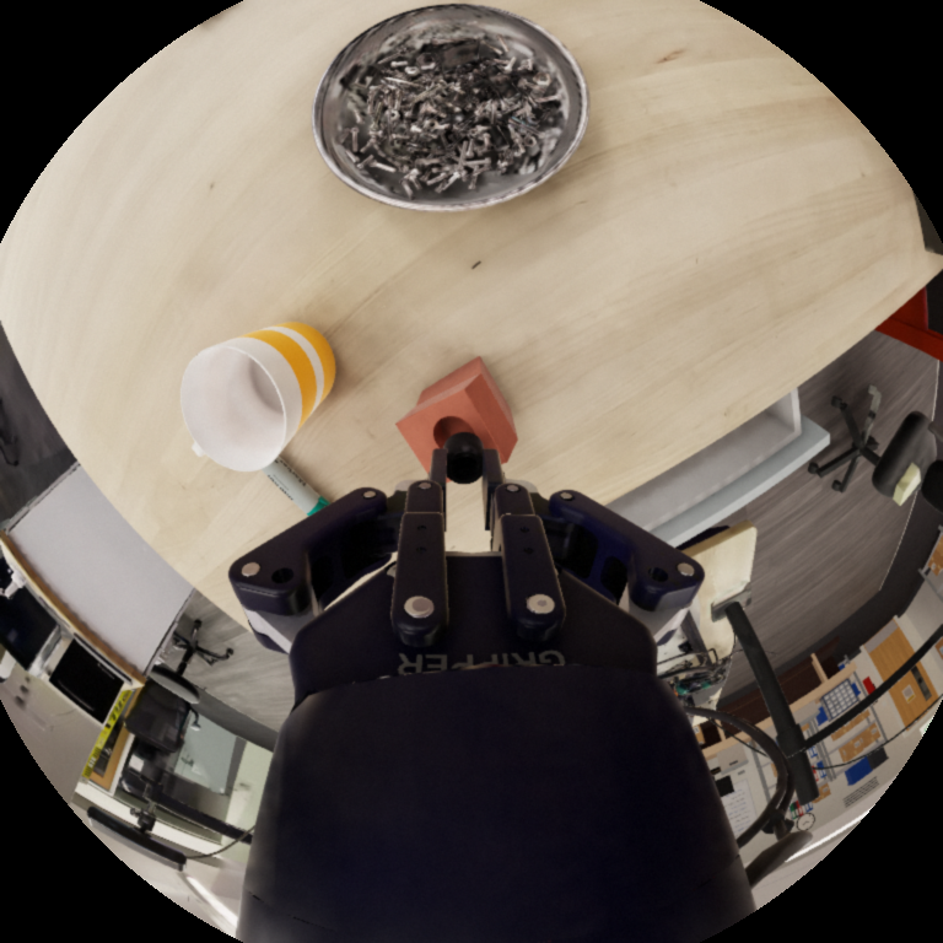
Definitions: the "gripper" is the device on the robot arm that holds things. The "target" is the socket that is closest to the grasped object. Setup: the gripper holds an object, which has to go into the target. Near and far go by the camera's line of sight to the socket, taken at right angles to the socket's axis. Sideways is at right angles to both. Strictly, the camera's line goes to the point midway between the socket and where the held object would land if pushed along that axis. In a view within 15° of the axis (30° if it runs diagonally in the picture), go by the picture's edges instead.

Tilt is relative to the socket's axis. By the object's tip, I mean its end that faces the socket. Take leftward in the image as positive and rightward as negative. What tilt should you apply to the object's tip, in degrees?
-19°

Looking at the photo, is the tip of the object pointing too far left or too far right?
It's pointing too far left.

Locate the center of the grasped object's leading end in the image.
(463, 449)

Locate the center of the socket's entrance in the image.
(454, 436)

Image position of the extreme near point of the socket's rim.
(465, 421)

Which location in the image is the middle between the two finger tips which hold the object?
(464, 469)

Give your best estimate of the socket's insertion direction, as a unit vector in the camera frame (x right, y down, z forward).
[0.33, -0.53, 0.78]

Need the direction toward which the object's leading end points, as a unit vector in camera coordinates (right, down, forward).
[-0.06, -0.57, 0.82]

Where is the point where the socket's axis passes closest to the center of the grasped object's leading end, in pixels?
(450, 441)

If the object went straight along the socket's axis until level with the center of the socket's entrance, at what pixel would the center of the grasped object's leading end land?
(466, 444)
